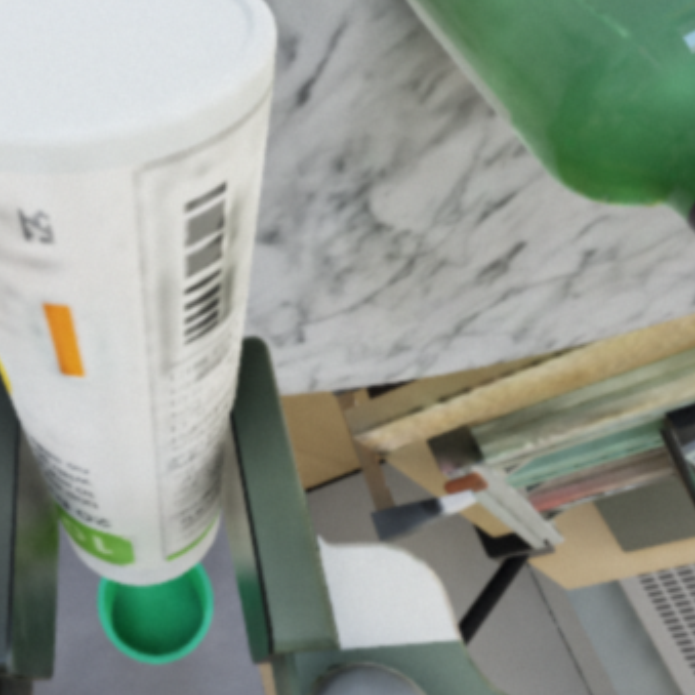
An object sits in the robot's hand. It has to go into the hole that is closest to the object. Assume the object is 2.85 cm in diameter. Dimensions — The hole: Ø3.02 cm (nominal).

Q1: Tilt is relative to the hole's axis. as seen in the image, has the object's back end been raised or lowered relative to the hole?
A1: it's been raised.
